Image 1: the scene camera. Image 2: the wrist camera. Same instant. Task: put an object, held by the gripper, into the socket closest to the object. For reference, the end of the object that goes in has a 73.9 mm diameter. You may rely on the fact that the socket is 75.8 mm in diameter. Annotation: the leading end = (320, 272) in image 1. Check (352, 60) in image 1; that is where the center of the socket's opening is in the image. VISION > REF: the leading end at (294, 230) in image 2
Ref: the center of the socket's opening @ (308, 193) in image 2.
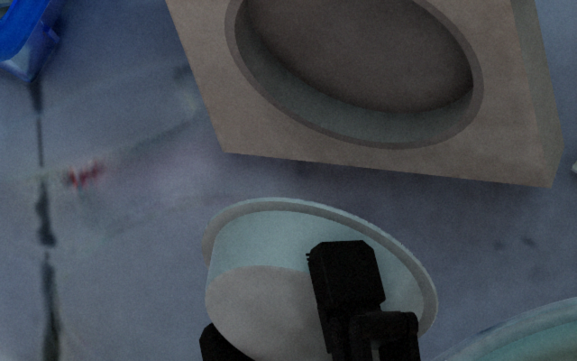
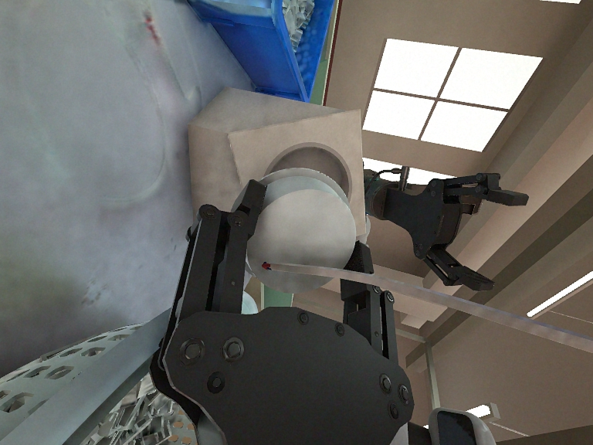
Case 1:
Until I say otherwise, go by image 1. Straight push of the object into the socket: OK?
Not yet. Shift the object 14.8 mm left and 26.9 mm towards the camera. Then push it straight in.
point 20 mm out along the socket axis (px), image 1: (332, 109)
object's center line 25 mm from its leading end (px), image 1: (294, 340)
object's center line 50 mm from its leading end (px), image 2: (328, 279)
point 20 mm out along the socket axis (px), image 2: (317, 199)
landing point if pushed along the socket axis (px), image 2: (274, 204)
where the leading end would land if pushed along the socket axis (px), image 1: (377, 127)
